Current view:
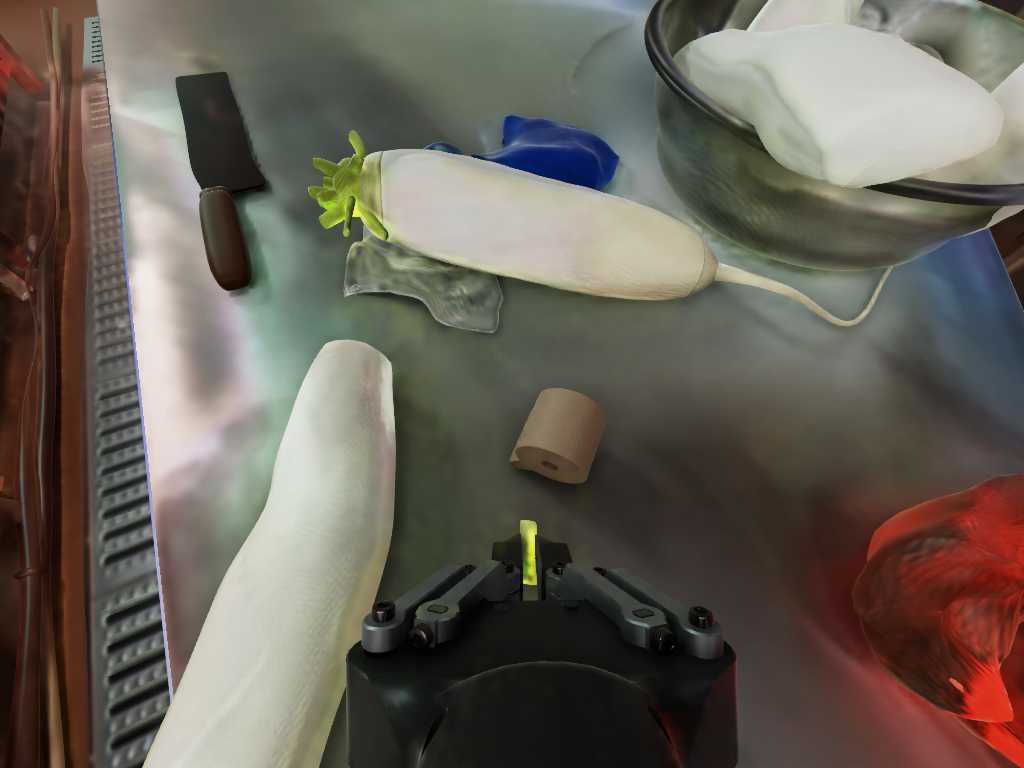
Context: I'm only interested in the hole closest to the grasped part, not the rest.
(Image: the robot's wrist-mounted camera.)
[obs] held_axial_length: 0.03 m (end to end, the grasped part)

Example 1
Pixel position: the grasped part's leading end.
(527, 520)
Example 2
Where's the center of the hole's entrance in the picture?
(549, 465)
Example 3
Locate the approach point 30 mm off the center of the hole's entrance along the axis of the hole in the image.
(529, 517)
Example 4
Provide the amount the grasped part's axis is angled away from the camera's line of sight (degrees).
78°
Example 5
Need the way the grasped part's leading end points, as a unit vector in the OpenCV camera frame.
[0.01, -0.87, 0.49]
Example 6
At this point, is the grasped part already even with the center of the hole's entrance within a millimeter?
no
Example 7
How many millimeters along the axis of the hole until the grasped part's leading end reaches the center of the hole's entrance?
32.2 mm
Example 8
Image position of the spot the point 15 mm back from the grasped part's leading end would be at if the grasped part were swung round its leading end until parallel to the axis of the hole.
(516, 548)
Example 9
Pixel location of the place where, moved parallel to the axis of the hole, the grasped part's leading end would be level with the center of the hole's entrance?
(549, 463)
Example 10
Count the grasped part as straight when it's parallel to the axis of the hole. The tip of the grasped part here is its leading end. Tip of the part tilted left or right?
Left
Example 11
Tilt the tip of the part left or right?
Right
